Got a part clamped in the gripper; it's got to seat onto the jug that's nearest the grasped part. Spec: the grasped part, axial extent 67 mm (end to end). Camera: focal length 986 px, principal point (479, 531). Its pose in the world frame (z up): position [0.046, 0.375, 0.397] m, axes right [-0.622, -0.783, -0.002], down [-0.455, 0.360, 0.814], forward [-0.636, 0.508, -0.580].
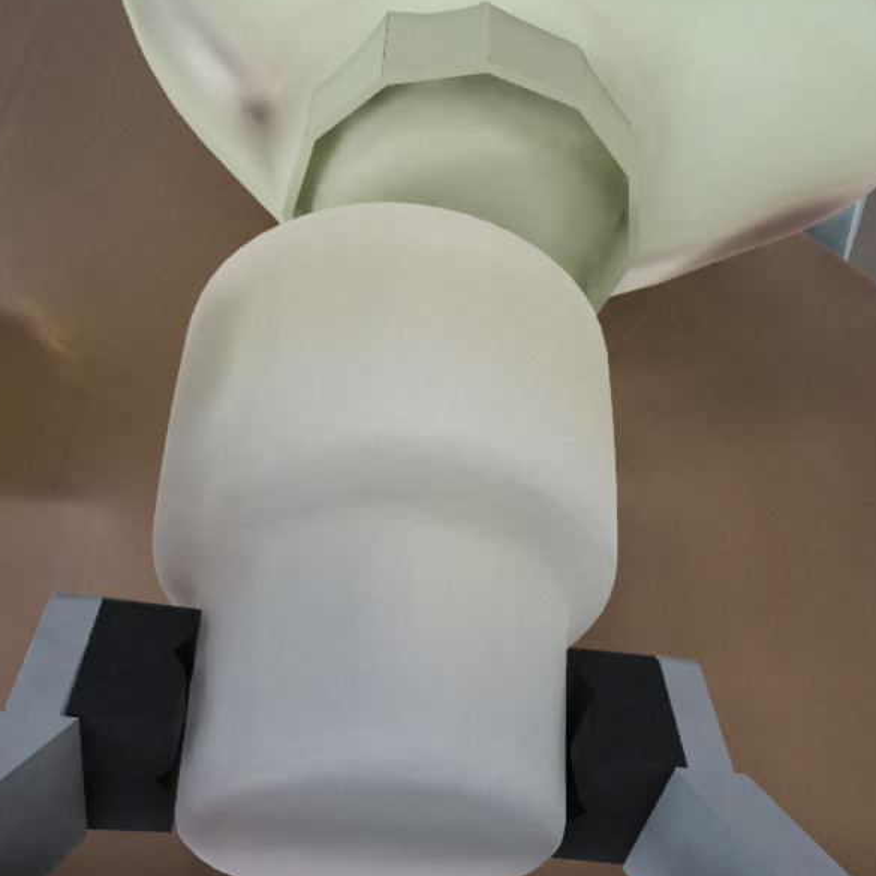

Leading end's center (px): (400, 373)
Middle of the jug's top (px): (463, 234)
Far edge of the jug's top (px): (454, 362)
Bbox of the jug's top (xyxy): [283, 60, 641, 362]
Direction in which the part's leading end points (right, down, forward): [0.00, -0.80, 0.59]
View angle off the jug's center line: 38°
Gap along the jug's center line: 1.85 cm
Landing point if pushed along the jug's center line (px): (406, 285)
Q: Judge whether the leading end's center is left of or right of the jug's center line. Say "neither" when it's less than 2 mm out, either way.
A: Left
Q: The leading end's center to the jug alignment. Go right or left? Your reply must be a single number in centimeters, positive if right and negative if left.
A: 0.81
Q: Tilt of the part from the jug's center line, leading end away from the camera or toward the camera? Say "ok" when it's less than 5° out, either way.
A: ok
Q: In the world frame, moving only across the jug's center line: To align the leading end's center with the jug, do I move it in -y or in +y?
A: -y
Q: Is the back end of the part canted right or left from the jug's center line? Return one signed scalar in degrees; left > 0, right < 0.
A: 0
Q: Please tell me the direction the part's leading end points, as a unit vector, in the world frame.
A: [-0.01, 0.02, -1.00]
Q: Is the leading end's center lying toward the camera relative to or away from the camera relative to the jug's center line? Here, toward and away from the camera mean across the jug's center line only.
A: Away
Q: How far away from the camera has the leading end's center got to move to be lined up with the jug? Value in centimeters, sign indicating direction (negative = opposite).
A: -1.00
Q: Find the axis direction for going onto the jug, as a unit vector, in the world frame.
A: [0.00, 0.00, -1.00]
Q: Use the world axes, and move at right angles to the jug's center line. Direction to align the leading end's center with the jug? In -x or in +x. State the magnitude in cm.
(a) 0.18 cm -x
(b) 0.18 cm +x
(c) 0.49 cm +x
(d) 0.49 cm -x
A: b
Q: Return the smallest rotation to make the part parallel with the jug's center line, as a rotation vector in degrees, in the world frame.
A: [-1, -1, 0]
